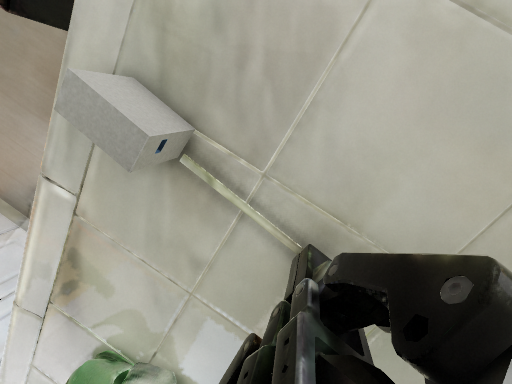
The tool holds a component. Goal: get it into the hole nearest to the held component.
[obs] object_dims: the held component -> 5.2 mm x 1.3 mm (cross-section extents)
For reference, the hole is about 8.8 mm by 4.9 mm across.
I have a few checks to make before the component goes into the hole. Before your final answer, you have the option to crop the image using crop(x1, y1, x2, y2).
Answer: crop(130, 110, 230, 210)
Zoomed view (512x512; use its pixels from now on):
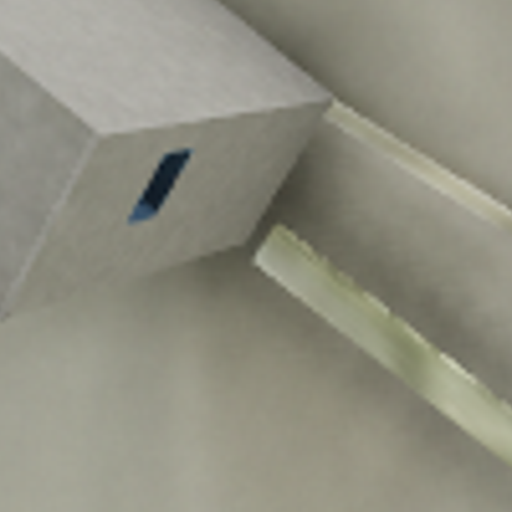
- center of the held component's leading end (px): [266, 242]
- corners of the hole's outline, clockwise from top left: [165, 155], [193, 149], [155, 215], [126, 223]
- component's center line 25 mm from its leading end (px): [448, 387]
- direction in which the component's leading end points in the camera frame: [-0.78, -0.62, -0.02]
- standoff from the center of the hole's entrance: 9.2 mm
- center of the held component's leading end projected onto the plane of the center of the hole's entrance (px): [201, 188]
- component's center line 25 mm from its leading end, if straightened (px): [443, 390]

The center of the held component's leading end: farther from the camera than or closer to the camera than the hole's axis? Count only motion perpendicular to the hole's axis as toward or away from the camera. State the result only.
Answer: farther

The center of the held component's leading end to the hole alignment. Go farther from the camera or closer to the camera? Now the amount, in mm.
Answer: closer, 8.6 mm

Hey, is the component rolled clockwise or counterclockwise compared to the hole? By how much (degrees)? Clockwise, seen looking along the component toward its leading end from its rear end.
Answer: Unclear from this view: probably between 16° clockwise and 34° counterclockwise. I'd look again from closer, or from another side.
